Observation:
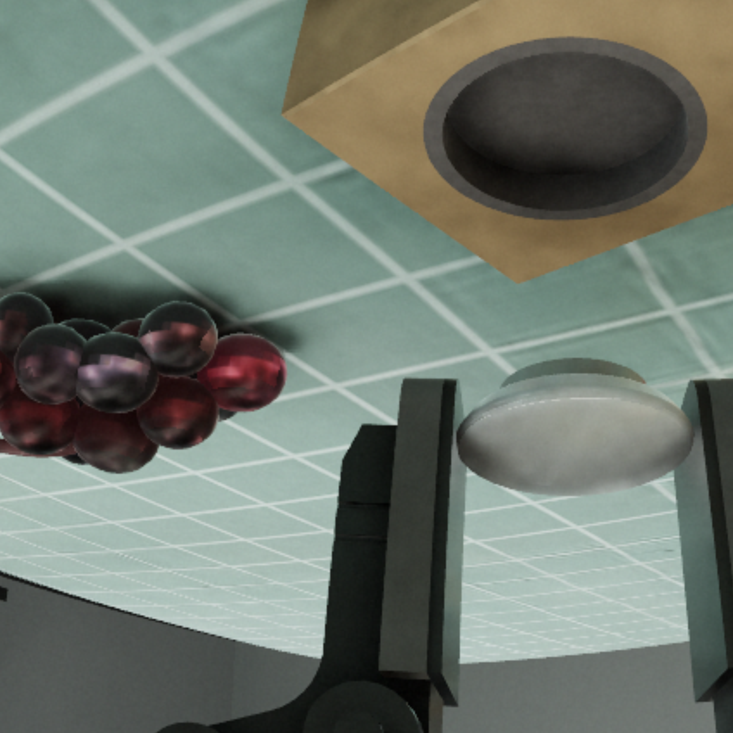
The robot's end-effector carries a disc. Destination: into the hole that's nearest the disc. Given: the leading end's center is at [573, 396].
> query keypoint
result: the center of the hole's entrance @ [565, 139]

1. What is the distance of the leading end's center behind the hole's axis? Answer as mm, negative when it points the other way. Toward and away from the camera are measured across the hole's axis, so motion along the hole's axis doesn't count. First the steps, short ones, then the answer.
Leading end at [573, 396], hole at [565, 139]
Gap along the axis ≈ 29.9 mm
Pushed straight in, it lands at [566, 204]
Its miss has a component of 65.2 px away from the viewer
Scale that way ≈ 4.42 px/mm
Offset = 65.2 / 4.42 = 14.8 mm
=> 14.8

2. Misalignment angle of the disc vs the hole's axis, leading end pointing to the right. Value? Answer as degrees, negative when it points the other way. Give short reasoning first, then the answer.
Leading end at [573, 396]
10 mm back along its center line: [575, 467]
If it were straight, that would be at [576, 470]
The difference has a component of 0.5 px to the left
At about 8.17 px/mm, that's 0.5 / 8.17 = 0.1 mm
Its back end leans asin(0.1 / 10) = 1° that way, so its leading end points to the right
=> 1

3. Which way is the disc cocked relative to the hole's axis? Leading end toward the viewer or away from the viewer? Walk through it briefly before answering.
If it were straight, the disc would be seen about 66° from end-on
It's seen about 62° from end-on
Its back end leans 66 - 62 = 4° toward the viewer, so its leading end points away from the viewer
=> away

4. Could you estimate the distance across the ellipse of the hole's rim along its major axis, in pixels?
245 px

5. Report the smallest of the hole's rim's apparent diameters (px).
158 px

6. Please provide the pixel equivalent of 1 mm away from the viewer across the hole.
4.9

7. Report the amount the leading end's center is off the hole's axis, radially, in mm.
14.8 mm
